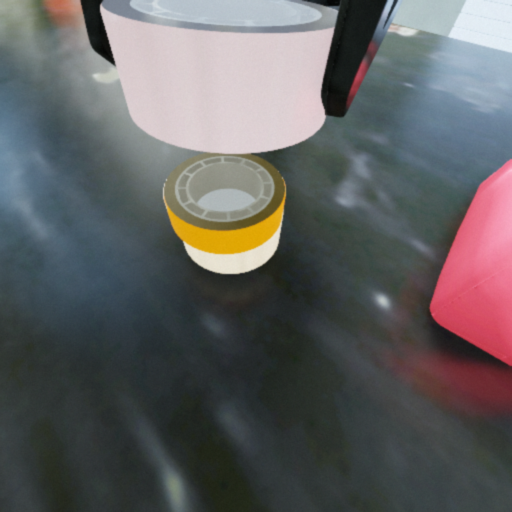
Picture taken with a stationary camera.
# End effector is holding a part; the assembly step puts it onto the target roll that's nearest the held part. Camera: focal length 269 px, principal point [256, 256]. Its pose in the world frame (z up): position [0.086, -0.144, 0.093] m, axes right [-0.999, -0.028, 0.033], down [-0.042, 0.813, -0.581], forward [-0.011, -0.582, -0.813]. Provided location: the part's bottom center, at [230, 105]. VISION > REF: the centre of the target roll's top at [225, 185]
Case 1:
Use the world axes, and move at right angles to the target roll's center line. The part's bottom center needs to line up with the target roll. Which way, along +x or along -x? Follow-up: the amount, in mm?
+x, 4.0 mm
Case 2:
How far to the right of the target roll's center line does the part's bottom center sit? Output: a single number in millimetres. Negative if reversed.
2.8
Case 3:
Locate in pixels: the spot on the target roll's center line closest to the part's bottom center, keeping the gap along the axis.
[217, 86]
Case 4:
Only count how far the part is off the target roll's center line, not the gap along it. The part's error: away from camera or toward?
Toward the camera.
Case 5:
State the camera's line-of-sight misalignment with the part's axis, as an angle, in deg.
69°
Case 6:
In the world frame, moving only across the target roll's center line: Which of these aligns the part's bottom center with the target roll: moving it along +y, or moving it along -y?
-y
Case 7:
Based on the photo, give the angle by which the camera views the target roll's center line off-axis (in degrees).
50°
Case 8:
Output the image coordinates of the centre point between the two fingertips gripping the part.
[219, 84]
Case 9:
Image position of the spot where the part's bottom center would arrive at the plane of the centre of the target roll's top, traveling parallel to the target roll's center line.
[234, 205]
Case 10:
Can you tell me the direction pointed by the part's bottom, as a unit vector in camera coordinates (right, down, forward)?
[-0.05, 0.65, 0.76]
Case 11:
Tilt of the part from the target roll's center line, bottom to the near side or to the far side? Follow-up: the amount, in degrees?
near side, 5°
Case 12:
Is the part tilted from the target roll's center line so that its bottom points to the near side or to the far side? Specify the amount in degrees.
near side, 5°
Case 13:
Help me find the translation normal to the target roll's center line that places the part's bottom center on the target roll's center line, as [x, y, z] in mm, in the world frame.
[4.0, -9.7, 0.0]
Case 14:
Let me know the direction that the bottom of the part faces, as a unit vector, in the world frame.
[0.02, 0.09, -1.00]
